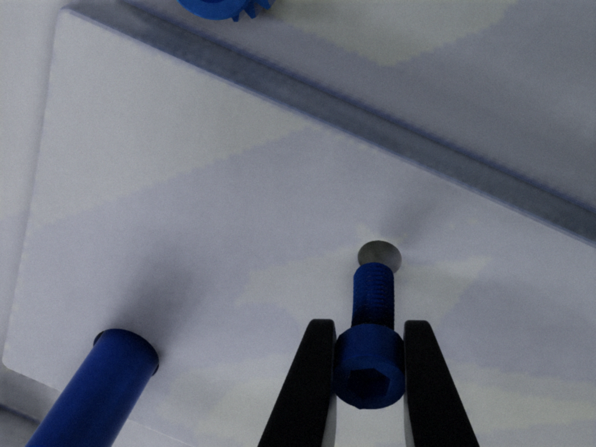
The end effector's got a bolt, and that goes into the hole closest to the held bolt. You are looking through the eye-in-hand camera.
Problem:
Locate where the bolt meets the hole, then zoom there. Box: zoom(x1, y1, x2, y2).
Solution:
zoom(290, 180, 510, 400)
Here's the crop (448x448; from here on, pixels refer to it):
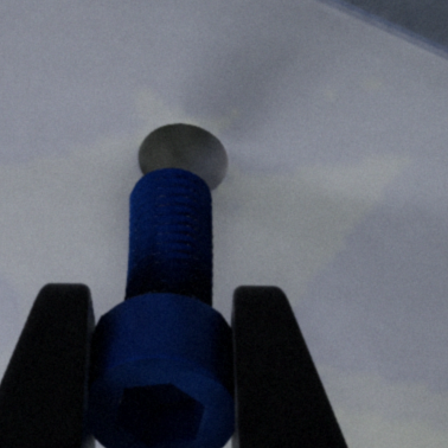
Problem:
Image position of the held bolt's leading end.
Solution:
(171, 196)
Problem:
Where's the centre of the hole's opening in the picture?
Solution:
(183, 161)
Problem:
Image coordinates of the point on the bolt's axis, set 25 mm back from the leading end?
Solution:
(162, 387)
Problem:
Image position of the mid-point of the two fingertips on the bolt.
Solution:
(144, 304)
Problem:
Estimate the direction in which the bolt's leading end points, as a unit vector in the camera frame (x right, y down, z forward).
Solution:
[0.12, -0.56, 0.82]
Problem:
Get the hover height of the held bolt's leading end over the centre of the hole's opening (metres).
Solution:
0.0068 m
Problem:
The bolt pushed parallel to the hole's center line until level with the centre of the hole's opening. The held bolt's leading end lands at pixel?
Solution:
(179, 155)
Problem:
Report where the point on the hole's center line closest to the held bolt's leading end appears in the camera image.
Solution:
(174, 202)
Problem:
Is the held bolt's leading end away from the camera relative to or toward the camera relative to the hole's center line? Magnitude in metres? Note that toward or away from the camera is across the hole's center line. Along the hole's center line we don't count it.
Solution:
Toward, 0.0006 m
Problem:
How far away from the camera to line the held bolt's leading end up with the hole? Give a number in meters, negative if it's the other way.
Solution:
+0.0006
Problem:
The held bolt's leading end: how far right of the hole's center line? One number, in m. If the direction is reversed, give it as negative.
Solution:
-0.0005
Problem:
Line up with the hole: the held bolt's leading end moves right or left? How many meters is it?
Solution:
Right, 0.0005 m
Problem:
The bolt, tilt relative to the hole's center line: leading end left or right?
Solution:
Left
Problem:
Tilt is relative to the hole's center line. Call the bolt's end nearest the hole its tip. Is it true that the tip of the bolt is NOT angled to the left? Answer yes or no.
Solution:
no
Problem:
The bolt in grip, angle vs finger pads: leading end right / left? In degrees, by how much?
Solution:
Right, 1°
